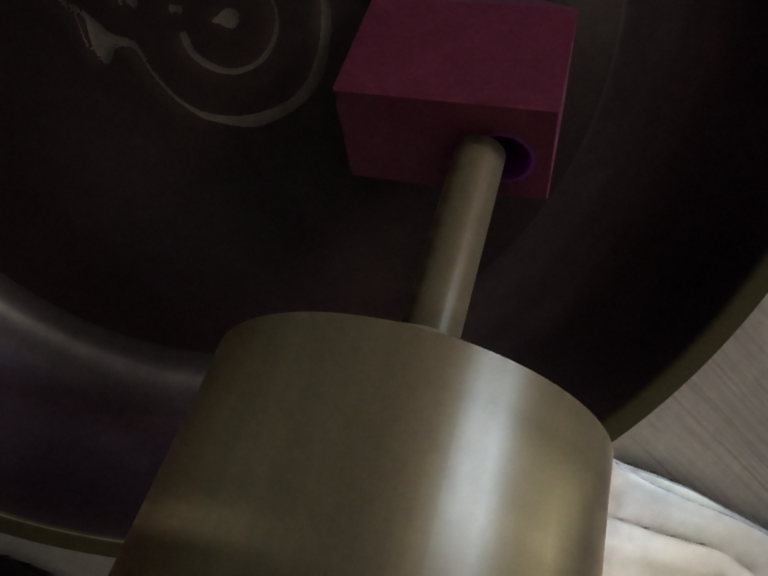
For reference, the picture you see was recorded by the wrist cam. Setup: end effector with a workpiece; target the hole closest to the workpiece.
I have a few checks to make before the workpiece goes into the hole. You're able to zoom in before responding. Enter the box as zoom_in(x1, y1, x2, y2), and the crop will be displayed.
zoom_in(360, 60, 620, 320)
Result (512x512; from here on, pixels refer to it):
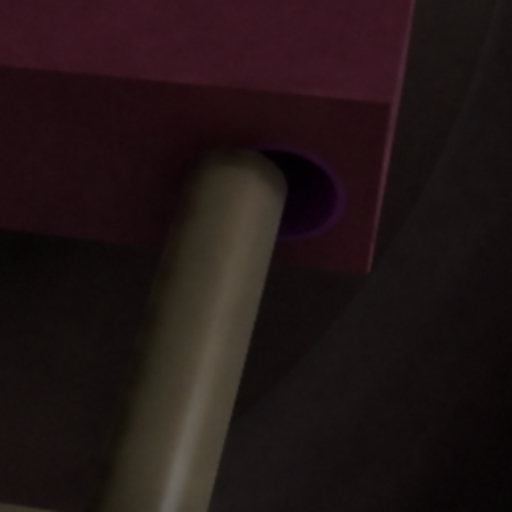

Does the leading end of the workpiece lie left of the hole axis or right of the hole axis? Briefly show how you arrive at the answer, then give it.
Leading end at (236, 184), hole at (277, 194)
Gap along the axis ≈ 0.3 mm
Pushed straight in, it lands at (237, 181)
Its miss has a component of 41.6 px left
Scale that way ≈ 10.16 px/mm
Offset = 41.6 / 10.16 = 4.1 mm
So: left

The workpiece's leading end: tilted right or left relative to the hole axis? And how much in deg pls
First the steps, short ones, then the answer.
Leading end at (236, 184)
30 mm back along its center line: (167, 431)
If it were straight, that would be at (173, 430)
The difference has a component of 5.5 px left
At about 11.48 px/mm, that's 5.5 / 11.48 = 0.5 mm
Its rear end leans asin(0.5 / 30) = 1° that way, so its leading end points right
So: 1 degree right

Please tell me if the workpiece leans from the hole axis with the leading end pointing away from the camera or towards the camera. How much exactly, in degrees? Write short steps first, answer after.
If it were straight, the workpiece would be seen about 46° from end-on
It's seen about 47° from end-on
Its rear end leans 47 - 46 = 1° away from the camera, so its leading end points towards the camera
So: 1 degree towards

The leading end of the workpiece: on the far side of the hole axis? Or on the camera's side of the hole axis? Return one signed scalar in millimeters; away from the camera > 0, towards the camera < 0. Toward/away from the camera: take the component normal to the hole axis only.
-0.5

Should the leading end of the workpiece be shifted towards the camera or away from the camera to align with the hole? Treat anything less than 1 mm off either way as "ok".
ok
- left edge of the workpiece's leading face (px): (187, 172)
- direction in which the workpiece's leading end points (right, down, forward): [0.27, -0.82, 0.50]
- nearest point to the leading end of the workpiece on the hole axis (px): (276, 196)
